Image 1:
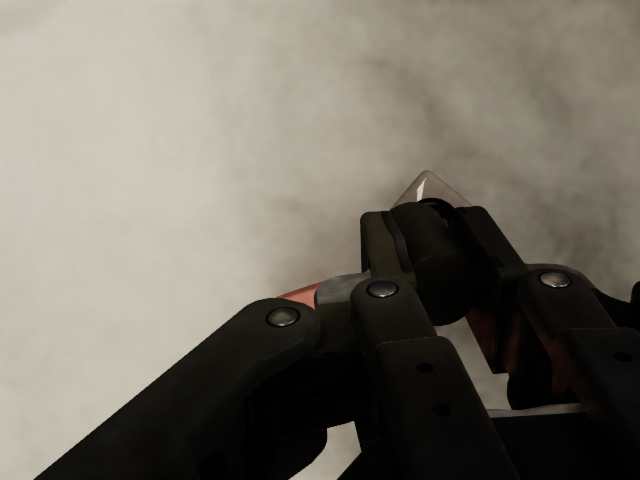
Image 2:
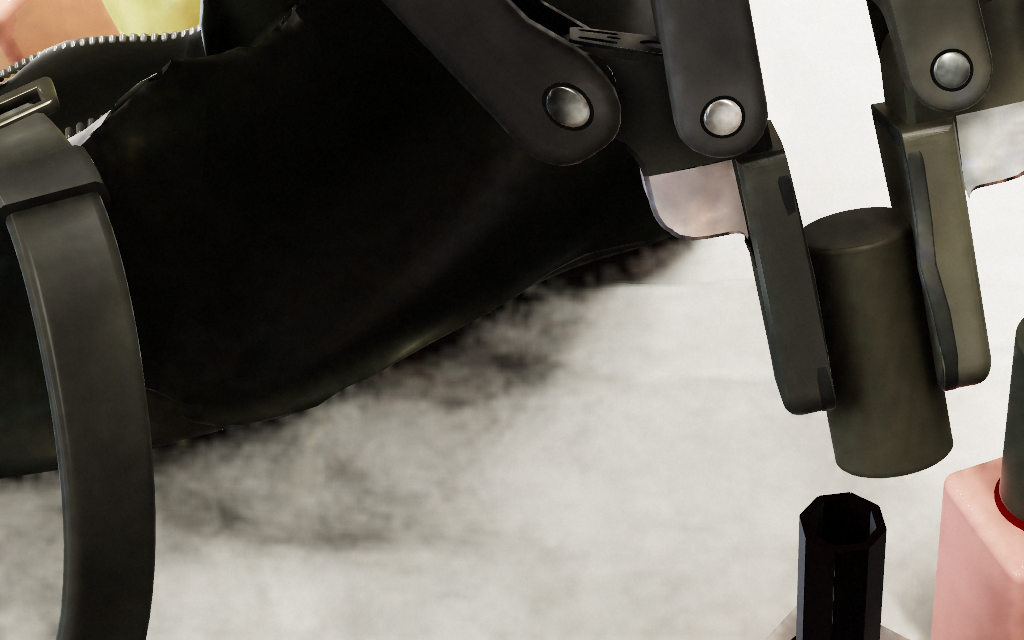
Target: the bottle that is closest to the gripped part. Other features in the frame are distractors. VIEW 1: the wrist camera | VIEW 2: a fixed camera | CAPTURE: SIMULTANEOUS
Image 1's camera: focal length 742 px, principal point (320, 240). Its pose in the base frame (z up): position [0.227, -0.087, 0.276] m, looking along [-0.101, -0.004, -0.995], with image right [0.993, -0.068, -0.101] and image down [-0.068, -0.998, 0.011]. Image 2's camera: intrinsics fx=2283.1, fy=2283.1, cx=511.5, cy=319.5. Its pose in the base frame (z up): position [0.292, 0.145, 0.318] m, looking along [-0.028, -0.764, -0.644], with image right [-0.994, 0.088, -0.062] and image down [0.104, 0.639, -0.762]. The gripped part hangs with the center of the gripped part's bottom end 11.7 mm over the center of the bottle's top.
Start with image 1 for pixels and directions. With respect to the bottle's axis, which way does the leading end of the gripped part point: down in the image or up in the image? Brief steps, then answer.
Leading end at (410, 233)
30 mm back along its center line: (435, 281)
If it were straight, that would be at (413, 234)
The difference has a component of 48.0 px down in the image
At about 4.73 px/mm, that's 48.0 / 4.73 = 10.1 mm
Its tail end leans asin(10.1 / 30) = 20° that way, so its leading end points up in the image
Answer: Up
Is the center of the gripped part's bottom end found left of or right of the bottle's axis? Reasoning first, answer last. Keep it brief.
Leading end at (410, 233), bottle at (437, 226)
Gap along the axis ≈ 11.7 mm
Pushed straight on, it lands at (410, 233)
Its miss has a component of 27.6 px left
Scale that way ≈ 3.8 px/mm
Offset = 27.6 / 3.8 = 7.3 mm
Answer: Left
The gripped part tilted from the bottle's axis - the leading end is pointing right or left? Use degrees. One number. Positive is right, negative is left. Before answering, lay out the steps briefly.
Leading end at (410, 233)
30 mm back along its center line: (435, 281)
If it were straight, that would be at (413, 234)
The difference has a component of 22.1 px right
At about 4.78 px/mm, that's 22.1 / 4.78 = 4.6 mm
Its tail end leans asin(4.6 / 30) = 9° that way, so its leading end points left
Answer: -9
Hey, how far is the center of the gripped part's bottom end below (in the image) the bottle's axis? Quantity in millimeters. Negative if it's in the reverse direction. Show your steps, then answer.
Leading end at (410, 233), bottle at (437, 226)
Gap along the axis ≈ 11.7 mm
Pushed straight on, it lands at (410, 233)
Its miss has a component of 6.7 px down in the image
Scale that way ≈ 3.77 px/mm
Offset = 6.7 / 3.77 = 1.8 mm
Answer: 1.8
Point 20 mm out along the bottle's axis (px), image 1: (442, 226)
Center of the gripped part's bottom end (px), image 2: (894, 452)
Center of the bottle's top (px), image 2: (842, 522)
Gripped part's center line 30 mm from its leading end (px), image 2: (859, 258)
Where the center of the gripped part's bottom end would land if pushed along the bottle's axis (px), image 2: (890, 510)
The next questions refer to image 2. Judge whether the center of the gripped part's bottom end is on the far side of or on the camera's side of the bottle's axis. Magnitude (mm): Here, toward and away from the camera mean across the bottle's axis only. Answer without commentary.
Far side, 3.0 mm
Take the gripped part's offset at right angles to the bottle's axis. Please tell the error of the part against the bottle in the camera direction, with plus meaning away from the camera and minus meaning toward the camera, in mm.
+3.0 mm
